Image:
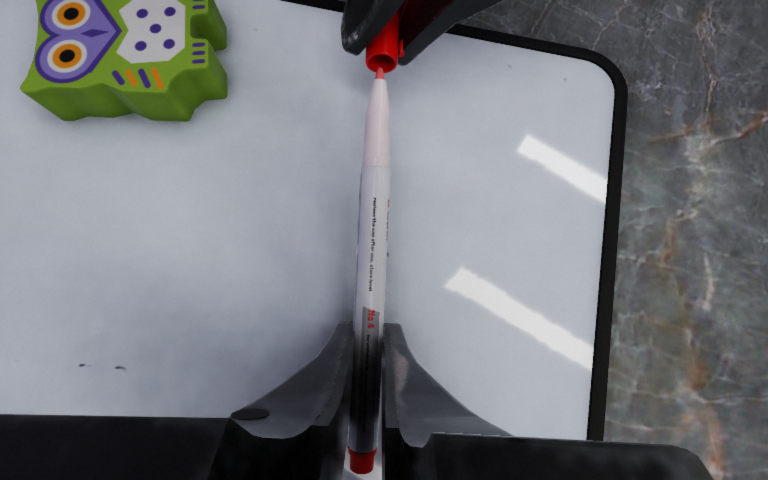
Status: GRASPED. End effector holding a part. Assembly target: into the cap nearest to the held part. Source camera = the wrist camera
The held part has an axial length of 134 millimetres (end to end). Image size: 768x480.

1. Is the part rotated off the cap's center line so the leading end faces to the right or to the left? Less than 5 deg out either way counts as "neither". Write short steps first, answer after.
Leading end at (380, 67)
50 mm back along its center line: (373, 220)
If it were straight, that would be at (376, 214)
The difference has a component of 2.8 px to the left
At about 3.17 px/mm, that's 2.8 / 3.17 = 0.9 mm
Its rear end leans asin(0.9 / 50) = 1° that way, so its leading end points to the right
=> neither
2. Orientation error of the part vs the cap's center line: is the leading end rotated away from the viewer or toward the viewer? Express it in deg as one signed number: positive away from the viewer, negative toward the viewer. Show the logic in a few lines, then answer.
If it were straight, the part would be seen about 54° from end-on
It's seen about 69° from end-on
Its rear end leans 69 - 54 = 15° away from the viewer, so its leading end points toward the viewer
=> -15
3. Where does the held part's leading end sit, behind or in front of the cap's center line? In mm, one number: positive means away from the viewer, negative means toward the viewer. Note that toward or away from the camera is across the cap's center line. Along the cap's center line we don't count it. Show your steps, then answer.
Leading end at (380, 67), cap at (381, 63)
Gap along the axis ≈ 1.6 mm
Pushed straight in, it lands at (380, 63)
Its miss has a component of 0.2 px away from the viewer
Scale that way ≈ 1.99 px/mm
Offset = 0.2 / 1.99 = 0.1 mm
=> 0.1
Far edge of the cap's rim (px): (381, 72)
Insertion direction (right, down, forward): [0.02, -0.97, 0.23]
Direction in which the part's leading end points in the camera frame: [0.05, -1.00, -0.03]
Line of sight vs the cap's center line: 53 deg
